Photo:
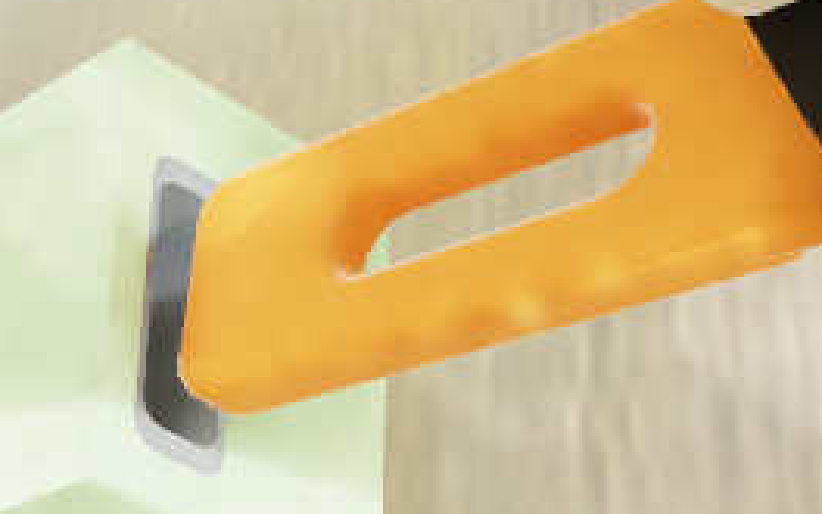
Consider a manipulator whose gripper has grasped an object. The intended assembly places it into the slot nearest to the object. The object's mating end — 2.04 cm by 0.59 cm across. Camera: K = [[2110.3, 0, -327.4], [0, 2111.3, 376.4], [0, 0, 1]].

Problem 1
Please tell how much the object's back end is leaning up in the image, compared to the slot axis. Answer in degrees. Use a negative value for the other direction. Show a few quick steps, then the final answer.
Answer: Leading end at (205, 305)
30 mm back along its center line: (534, 190)
If it were straight, that would be at (527, 165)
The difference has a component of 25.8 px down in the image
At about 14.62 px/mm, that's 25.8 / 14.62 = 1.8 mm
Its back end leans asin(1.8 / 30) = 3° that way, so its leading end points up in the image
So: -3
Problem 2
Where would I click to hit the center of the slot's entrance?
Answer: (188, 311)
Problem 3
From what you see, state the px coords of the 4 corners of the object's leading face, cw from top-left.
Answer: (193, 192), (243, 223), (218, 422), (165, 392)
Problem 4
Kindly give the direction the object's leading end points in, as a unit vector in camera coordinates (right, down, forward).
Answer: [-0.55, 0.24, 0.80]
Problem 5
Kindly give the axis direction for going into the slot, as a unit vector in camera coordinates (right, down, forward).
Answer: [-0.54, 0.30, 0.79]
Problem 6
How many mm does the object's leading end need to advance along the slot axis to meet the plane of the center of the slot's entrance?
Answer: 1.6 mm
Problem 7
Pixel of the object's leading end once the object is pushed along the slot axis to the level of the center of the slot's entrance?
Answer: (190, 312)
